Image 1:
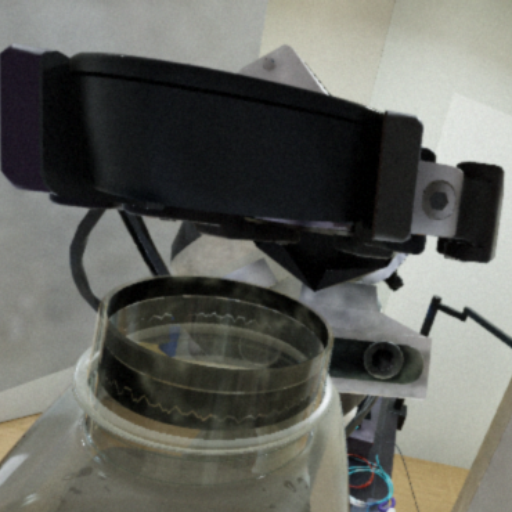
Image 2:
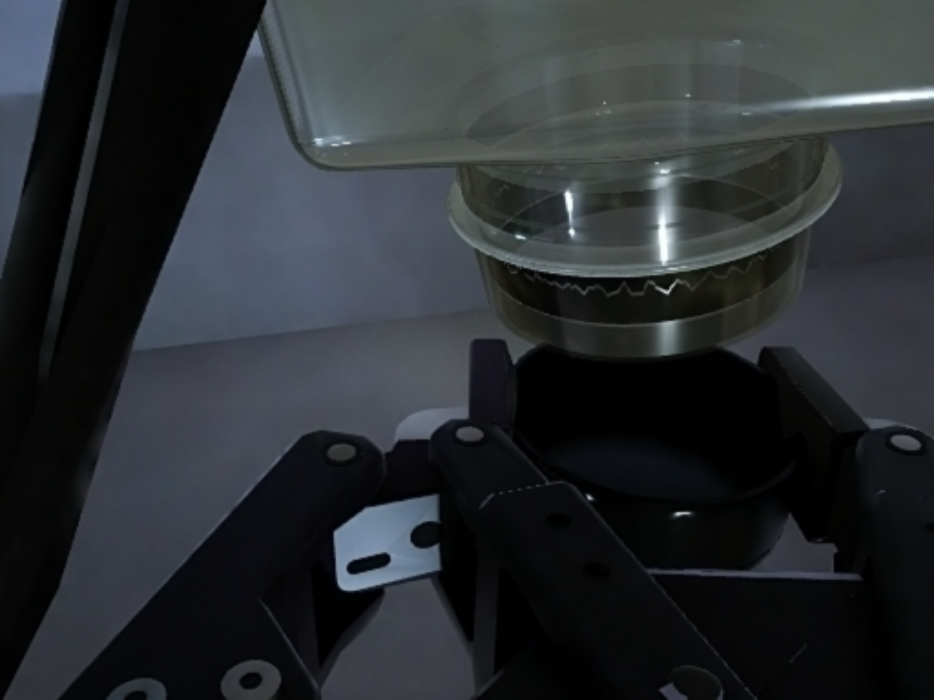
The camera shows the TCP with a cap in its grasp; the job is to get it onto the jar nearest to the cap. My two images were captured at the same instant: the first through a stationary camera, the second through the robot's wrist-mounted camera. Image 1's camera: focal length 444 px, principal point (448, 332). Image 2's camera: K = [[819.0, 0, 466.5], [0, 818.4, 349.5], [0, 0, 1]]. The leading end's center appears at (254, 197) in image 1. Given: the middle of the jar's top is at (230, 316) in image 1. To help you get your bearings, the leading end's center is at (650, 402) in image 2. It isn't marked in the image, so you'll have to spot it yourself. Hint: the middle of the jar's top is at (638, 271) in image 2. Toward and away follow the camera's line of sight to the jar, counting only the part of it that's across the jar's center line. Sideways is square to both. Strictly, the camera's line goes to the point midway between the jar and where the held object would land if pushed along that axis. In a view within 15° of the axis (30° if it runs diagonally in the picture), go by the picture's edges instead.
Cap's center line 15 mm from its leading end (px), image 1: (254, 118)
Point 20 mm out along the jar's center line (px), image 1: (244, 235)
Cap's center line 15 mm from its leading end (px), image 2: (639, 466)
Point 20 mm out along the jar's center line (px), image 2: (643, 372)
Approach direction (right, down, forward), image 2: [-0.16, -0.81, -0.56]
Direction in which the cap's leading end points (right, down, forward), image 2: [0.02, -0.85, -0.53]
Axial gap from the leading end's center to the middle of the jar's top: 29.0 mm
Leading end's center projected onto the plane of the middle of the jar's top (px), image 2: (644, 262)
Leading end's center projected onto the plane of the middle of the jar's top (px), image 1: (232, 322)
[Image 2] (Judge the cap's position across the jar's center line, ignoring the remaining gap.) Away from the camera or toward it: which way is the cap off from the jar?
away
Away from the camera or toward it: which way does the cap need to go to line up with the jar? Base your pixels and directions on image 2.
toward
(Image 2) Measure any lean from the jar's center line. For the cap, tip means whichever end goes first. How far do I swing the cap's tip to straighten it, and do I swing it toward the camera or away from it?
5°, toward the camera
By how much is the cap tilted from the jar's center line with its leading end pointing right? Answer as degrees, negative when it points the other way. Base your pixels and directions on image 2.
10
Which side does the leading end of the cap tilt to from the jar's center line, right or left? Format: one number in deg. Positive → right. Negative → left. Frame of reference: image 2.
10
